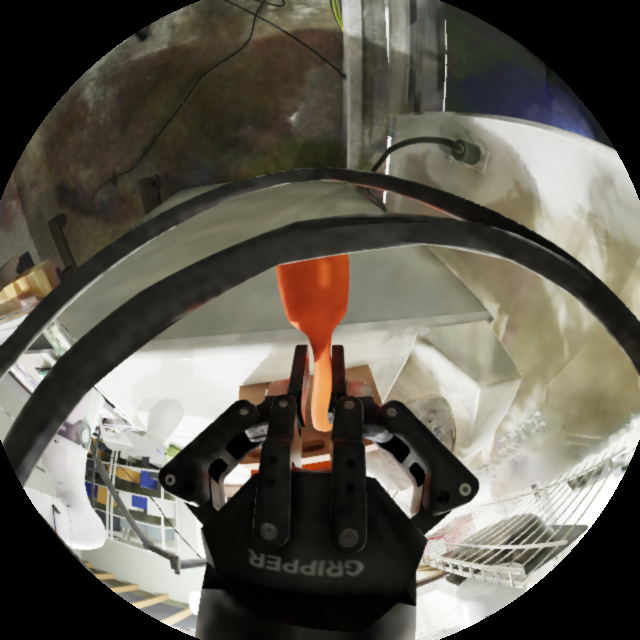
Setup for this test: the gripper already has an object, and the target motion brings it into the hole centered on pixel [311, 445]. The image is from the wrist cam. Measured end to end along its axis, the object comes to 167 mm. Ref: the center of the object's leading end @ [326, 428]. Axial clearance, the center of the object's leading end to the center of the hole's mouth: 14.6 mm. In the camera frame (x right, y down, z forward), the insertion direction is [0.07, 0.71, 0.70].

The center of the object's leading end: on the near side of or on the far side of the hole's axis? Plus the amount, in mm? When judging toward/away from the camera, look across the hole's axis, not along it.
far side, 9 mm

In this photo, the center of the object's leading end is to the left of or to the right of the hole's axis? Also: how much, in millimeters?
right, 18 mm

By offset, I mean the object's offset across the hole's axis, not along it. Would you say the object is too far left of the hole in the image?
No

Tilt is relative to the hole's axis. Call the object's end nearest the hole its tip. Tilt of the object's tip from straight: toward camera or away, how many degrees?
Toward, 10°

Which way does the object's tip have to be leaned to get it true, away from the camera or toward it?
Away

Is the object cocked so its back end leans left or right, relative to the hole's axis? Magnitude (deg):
right, 3 degrees

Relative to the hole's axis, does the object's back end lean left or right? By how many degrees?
right, 3 degrees
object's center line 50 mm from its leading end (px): [323, 396]
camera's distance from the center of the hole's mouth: 23.1 cm
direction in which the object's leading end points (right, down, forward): [0.06, 0.82, 0.57]
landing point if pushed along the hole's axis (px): [327, 433]
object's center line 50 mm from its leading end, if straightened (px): [323, 406]
